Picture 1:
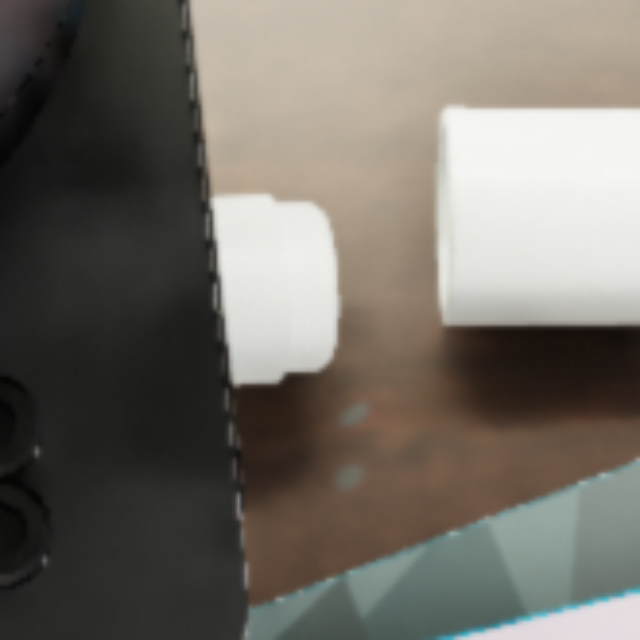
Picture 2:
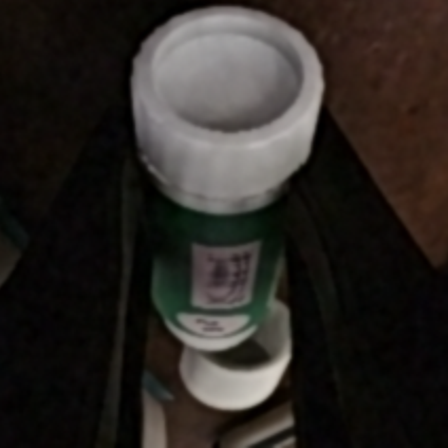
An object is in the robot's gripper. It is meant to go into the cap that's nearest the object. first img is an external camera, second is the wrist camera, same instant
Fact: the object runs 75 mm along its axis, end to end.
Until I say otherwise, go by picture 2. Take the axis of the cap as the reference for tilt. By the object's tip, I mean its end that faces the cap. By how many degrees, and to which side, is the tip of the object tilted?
3° to the right

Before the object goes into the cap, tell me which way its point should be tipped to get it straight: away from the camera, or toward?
Toward

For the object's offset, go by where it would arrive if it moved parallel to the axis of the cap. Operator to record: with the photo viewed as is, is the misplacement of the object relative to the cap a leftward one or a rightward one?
Leftward

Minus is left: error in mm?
-6.1 mm

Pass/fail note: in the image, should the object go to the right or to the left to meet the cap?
To the right

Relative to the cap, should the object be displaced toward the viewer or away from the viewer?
Away from the viewer
